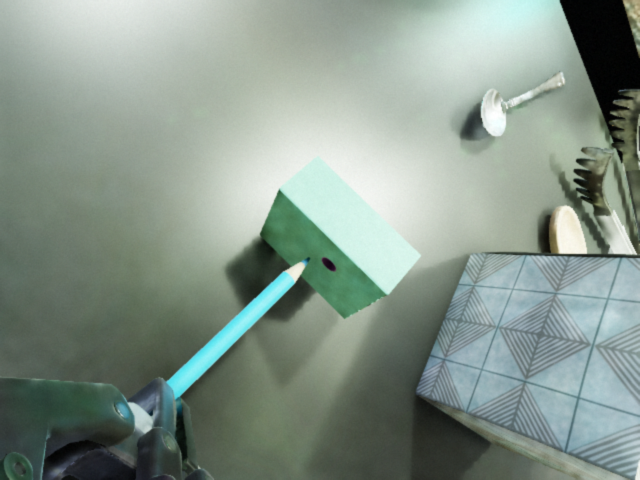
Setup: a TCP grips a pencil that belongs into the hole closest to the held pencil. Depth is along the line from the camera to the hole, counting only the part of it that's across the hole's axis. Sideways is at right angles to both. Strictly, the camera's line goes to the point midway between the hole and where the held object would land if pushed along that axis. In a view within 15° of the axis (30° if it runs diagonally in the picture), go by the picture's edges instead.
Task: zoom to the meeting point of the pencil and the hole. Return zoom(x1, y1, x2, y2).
zoom(250, 210, 350, 310)
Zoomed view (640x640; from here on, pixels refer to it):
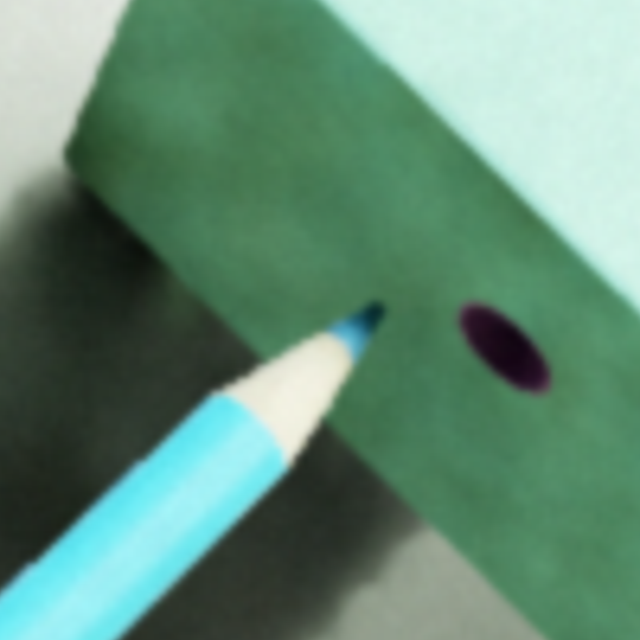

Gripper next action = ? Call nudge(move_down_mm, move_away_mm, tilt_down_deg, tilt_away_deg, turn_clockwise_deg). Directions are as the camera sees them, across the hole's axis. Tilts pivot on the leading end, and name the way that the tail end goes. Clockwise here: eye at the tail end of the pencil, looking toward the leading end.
nudge(8.2, -1.8, 0, 3, 0)

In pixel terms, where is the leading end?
(383, 305)

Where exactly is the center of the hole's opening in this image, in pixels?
(504, 348)

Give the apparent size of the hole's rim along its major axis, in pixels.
111 px

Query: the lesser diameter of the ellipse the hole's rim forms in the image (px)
47 px

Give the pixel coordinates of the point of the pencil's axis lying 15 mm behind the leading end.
(241, 440)

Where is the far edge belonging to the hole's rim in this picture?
(487, 364)

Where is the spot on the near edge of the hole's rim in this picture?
(522, 332)

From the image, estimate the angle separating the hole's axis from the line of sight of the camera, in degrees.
65°

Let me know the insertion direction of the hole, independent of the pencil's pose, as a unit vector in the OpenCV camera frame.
[0.64, -0.62, 0.44]

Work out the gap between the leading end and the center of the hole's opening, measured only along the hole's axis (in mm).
3 mm
